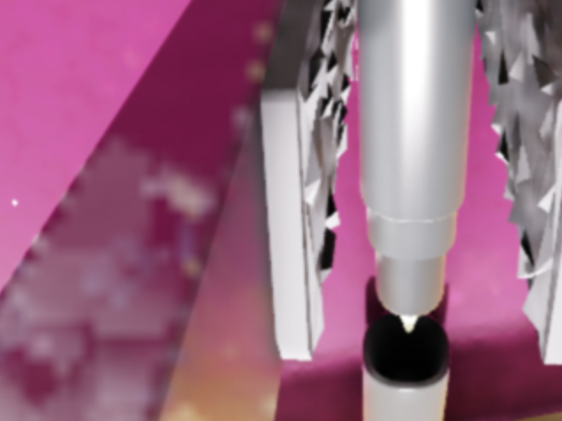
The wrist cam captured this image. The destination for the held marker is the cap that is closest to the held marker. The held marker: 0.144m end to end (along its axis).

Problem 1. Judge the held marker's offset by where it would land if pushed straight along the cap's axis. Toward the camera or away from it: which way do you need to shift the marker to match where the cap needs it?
Toward
